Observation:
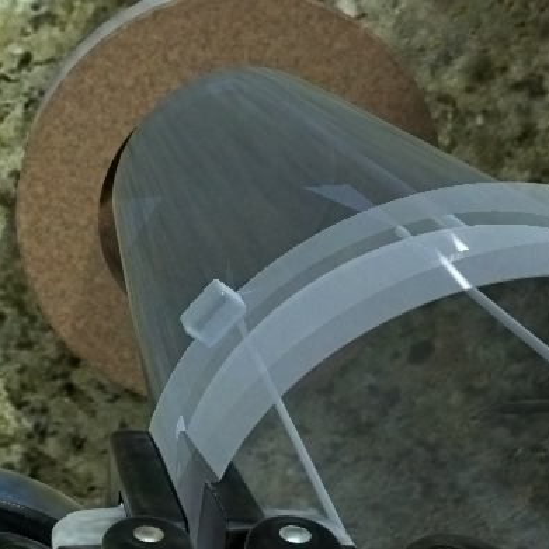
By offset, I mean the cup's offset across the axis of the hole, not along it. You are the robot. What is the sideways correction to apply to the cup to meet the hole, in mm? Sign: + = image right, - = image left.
+1.3 mm
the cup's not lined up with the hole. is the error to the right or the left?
to the left
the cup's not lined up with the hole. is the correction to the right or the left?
to the right
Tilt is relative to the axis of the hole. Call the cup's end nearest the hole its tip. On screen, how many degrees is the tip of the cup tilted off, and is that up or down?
8.4°, up
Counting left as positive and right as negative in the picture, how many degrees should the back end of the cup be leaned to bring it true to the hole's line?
6.5°
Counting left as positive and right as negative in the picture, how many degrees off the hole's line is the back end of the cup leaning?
-6.5°
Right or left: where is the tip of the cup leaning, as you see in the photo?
left
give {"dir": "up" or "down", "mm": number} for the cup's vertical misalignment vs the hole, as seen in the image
{"dir": "up", "mm": 11.1}
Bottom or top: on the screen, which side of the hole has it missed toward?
top
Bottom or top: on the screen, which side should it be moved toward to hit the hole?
bottom
